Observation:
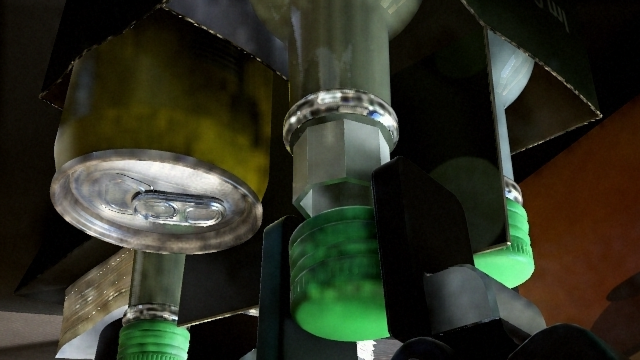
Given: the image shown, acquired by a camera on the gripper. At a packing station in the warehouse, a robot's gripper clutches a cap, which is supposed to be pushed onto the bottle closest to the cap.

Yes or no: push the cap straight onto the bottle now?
No. Swing the cap's back end 6 deg further from the camera, pivoting on its leading end. Shift the cap 1.7 mm to the left and 1.5 mm nearer to the camera. Then guide it straight on.
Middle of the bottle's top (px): (343,203)
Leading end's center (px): (352,238)
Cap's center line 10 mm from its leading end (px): (355,281)
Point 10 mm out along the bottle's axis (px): (344,247)
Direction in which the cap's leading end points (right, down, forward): [-0.02, -0.79, 0.61]
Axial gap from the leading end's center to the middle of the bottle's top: 7.2 mm
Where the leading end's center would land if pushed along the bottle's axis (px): (351,207)
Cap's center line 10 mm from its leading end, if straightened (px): (354,284)
